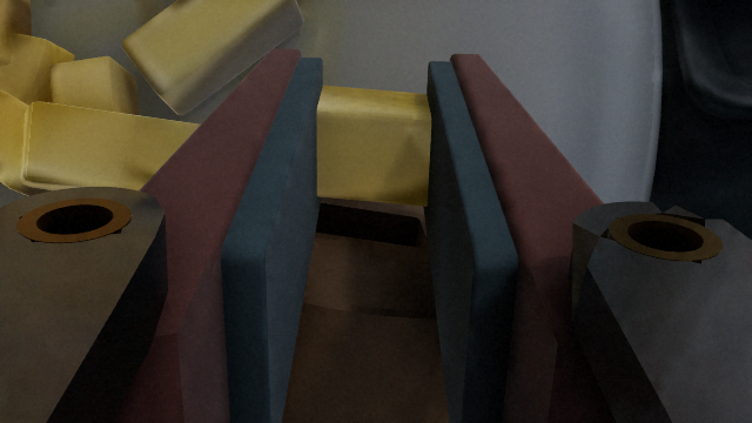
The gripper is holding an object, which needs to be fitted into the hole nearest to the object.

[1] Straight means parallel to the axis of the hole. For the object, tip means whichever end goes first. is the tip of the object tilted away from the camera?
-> yes
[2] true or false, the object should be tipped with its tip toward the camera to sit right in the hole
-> true
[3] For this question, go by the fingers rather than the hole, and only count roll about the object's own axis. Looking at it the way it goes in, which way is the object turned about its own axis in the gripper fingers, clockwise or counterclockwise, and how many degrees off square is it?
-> 4° clockwise
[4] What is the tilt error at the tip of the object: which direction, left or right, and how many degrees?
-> Right, 6°
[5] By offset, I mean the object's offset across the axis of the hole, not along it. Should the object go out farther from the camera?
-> Yes
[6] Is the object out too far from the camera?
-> No
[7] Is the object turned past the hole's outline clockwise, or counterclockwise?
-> clockwise
